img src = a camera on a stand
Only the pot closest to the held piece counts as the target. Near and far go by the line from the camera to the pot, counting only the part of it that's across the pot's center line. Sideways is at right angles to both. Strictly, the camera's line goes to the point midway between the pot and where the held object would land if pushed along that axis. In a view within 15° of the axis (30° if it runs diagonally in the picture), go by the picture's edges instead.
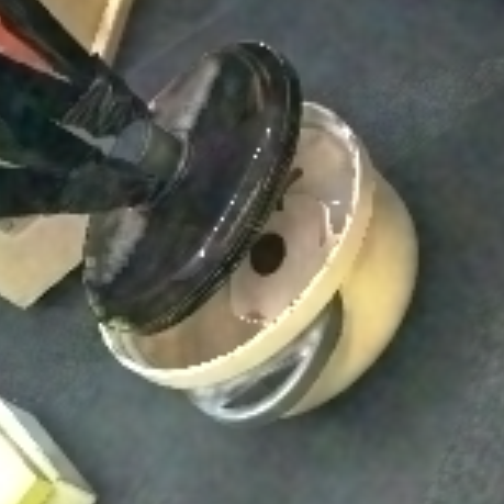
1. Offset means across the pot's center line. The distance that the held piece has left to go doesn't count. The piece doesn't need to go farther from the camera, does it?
No, it doesn't.
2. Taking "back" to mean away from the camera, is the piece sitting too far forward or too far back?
too far back
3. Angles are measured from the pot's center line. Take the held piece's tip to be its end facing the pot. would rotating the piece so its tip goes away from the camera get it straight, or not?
yes
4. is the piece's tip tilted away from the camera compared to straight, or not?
no
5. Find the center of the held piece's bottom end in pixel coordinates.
[196, 185]
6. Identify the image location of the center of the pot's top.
[225, 227]
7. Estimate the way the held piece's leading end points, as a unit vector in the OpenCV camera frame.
[0.65, 0.46, 0.61]
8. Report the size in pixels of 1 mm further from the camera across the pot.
1.6
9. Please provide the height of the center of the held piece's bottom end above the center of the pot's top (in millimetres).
14.8
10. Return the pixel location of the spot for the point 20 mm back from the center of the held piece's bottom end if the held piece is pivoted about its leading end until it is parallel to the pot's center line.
[160, 154]
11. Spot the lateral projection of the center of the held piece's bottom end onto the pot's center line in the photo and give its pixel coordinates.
[199, 206]
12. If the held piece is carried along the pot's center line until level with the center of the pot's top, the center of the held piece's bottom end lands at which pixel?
[221, 207]
